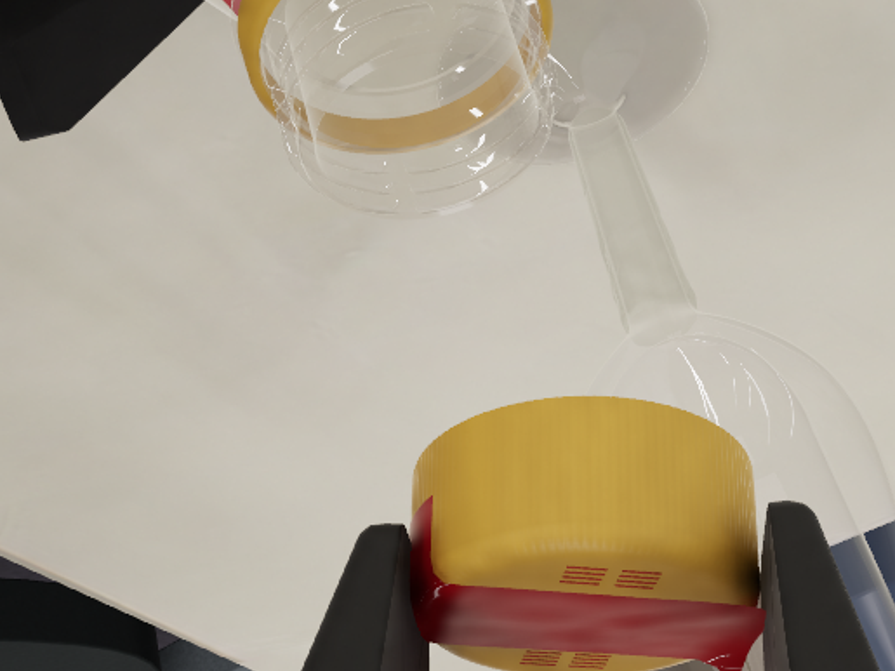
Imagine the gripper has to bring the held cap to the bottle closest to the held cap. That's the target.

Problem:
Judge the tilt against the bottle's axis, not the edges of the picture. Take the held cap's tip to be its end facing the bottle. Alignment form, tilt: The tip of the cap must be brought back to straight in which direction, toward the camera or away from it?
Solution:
The tip must be brought back 3° toward the camera.

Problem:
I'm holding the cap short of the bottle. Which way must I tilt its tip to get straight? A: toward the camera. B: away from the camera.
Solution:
A

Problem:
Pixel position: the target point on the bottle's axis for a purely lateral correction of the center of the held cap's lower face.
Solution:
(524, 477)

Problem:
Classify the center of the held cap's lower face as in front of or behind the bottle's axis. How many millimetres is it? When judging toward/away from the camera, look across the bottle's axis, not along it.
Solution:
Behind, 4.5 mm

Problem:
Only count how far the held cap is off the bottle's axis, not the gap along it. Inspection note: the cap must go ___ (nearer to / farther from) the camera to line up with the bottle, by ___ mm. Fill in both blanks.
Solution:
Nearer to, 4.5 mm

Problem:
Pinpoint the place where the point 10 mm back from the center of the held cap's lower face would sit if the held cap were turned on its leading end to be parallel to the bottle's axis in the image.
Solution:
(614, 586)

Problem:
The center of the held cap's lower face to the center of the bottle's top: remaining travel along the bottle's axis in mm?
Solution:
37.9 mm

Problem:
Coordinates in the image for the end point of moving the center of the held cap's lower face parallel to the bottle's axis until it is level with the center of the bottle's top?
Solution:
(485, 154)

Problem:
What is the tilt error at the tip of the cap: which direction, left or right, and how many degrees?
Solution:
Right, 14°

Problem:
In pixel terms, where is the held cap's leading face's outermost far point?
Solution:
(600, 557)

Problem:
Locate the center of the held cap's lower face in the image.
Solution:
(583, 484)

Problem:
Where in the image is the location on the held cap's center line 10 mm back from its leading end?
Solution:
(586, 589)

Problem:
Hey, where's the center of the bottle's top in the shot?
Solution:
(430, 138)

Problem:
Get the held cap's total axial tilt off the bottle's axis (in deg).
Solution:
14°
